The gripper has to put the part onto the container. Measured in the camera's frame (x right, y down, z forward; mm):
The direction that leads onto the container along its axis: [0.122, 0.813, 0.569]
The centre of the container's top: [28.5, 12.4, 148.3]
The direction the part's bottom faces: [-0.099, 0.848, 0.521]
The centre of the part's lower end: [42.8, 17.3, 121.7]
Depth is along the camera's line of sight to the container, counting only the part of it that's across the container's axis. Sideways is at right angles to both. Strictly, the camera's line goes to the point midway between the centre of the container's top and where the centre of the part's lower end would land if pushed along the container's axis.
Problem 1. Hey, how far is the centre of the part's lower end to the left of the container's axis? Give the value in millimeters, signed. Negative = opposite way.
-20.9

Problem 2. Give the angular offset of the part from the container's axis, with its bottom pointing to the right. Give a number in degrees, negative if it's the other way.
-12

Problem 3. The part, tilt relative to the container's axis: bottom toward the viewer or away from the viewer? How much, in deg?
Toward, 6 degrees

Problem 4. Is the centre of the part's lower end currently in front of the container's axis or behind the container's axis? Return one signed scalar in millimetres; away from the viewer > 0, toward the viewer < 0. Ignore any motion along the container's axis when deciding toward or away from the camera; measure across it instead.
-20.3
